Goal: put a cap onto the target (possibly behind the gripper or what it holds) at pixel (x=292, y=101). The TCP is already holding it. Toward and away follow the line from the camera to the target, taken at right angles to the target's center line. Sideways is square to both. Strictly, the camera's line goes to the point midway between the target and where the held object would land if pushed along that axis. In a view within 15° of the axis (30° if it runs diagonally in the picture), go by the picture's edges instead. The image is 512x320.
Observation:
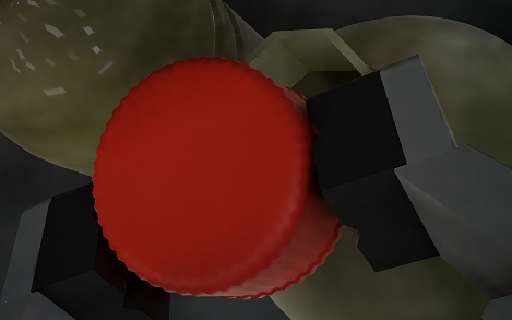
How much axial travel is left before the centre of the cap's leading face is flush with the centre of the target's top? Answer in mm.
3.5 mm
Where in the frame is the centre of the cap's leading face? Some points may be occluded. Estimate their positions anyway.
(246, 187)
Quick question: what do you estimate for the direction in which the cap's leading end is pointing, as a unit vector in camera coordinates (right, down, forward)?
[0.41, 0.23, 0.88]
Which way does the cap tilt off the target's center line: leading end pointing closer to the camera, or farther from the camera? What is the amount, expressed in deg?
Farther, 7 degrees
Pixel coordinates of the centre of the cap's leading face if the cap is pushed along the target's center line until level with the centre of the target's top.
(256, 191)
